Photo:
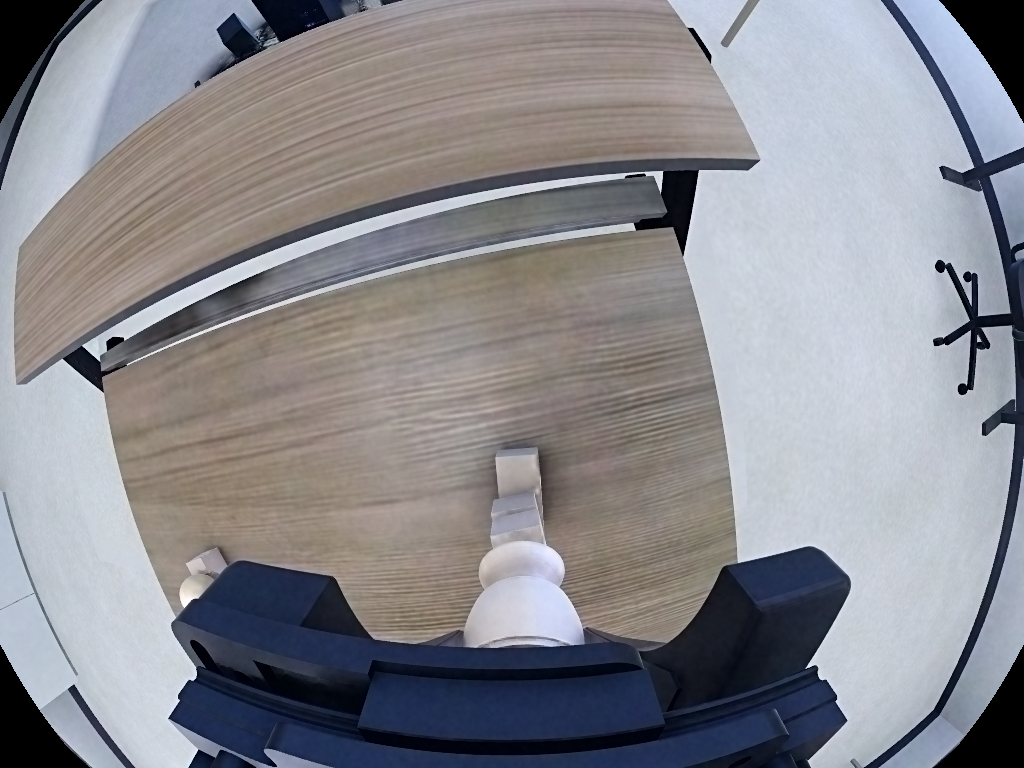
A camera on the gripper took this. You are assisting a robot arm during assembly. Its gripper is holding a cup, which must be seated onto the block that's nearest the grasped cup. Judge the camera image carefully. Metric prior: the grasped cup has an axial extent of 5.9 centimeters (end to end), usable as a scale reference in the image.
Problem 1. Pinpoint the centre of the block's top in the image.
[520, 554]
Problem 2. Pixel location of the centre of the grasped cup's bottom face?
[521, 571]
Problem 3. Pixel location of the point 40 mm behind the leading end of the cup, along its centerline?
[523, 636]
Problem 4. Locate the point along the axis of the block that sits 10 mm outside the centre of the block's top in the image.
[521, 562]
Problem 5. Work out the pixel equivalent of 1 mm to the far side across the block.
1.5
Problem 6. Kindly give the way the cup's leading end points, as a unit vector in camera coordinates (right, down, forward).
[0.00, -0.29, 0.96]
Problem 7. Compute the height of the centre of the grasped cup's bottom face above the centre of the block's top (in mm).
34.3 mm
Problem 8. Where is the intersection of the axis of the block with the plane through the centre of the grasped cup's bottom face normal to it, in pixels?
[522, 584]
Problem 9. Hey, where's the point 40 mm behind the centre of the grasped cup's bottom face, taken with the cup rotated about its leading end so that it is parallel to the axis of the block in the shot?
[524, 618]
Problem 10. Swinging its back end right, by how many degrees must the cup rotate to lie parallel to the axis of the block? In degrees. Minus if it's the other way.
0.9
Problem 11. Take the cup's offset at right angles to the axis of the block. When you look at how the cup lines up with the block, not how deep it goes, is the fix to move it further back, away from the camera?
Yes
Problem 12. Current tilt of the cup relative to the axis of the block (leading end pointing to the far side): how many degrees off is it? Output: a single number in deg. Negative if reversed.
-14.9
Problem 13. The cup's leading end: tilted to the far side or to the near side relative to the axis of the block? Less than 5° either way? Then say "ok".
Near side
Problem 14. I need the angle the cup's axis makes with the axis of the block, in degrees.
14.9°
